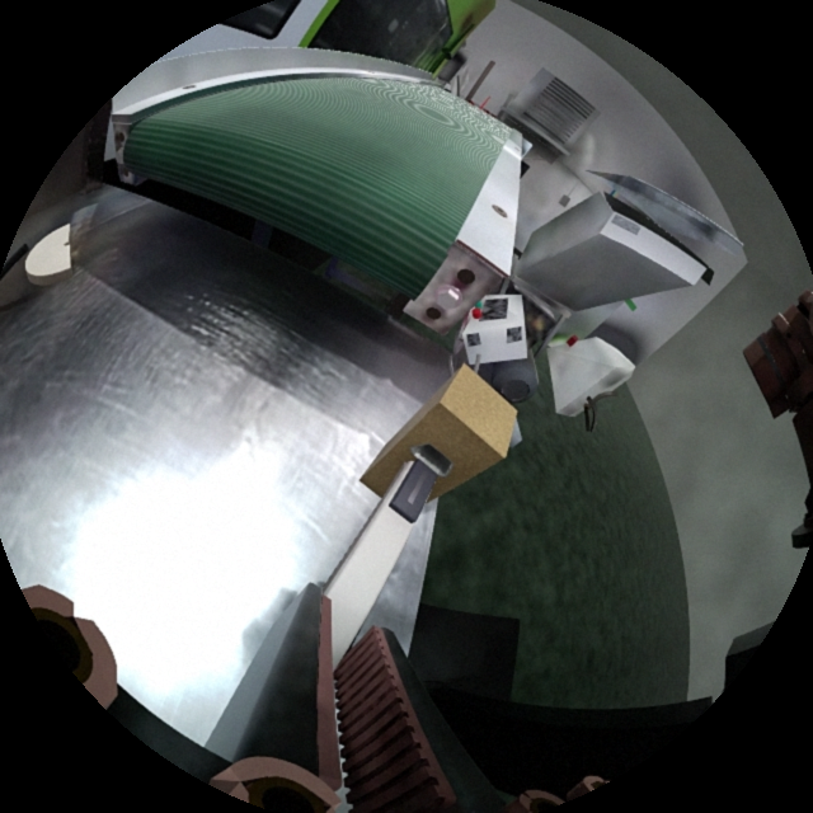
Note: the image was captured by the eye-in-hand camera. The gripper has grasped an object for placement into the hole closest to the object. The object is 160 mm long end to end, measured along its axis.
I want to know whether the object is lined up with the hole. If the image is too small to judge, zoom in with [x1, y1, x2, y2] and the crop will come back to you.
[340, 410, 510, 580]
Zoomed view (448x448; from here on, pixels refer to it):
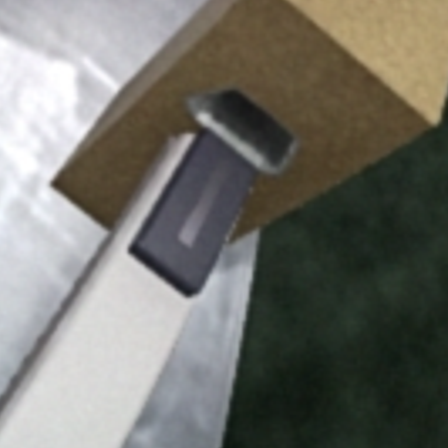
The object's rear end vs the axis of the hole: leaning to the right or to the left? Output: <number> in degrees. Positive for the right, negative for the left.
+1
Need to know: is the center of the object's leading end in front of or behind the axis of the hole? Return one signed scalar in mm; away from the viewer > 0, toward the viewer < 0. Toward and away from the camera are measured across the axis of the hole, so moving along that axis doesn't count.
+5.0
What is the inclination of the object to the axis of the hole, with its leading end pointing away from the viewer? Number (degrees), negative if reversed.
+7
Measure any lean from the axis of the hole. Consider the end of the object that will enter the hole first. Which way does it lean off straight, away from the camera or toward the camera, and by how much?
Away from the camera, 7°
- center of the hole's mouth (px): (245, 128)
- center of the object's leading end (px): (218, 157)
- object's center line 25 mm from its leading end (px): (159, 263)
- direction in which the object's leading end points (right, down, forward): [0.37, -0.46, 0.80]
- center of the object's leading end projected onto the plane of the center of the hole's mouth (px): (227, 140)
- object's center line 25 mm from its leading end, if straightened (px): (151, 272)
